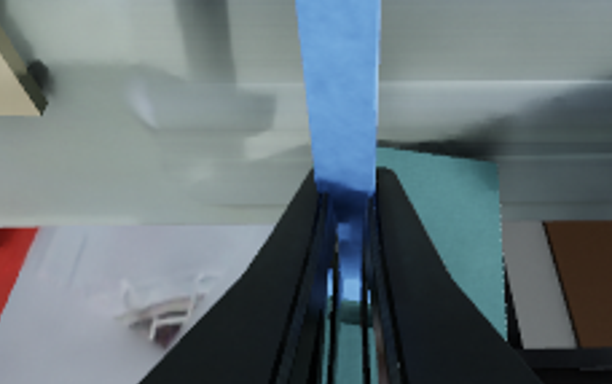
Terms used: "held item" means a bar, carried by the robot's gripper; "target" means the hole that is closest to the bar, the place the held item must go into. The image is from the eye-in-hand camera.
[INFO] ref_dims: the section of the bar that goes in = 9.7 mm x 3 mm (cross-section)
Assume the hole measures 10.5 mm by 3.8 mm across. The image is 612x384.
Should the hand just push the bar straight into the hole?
Not yet. Tilt the bar's back end 7 deg down in the image, pivoting on its leading end. Move the bar 2.8 mm down in the image. Then slide it straight in.
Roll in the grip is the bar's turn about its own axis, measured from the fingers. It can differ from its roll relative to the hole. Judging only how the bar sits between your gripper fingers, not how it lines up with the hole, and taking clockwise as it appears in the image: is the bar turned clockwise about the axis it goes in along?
Yes
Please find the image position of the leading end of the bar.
[350, 292]
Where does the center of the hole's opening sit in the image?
[352, 314]
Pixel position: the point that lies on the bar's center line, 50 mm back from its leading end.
[346, 149]
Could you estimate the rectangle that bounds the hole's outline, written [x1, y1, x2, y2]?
[327, 301, 376, 329]
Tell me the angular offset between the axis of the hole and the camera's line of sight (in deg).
14 deg
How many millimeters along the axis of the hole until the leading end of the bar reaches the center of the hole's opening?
Can't tell exactly when looking along the axis: roughly 0 to 13 mm. A side view would help.
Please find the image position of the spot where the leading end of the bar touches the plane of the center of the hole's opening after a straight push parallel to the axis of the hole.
[350, 301]
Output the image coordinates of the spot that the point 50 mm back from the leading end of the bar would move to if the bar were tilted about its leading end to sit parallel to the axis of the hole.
[349, 184]
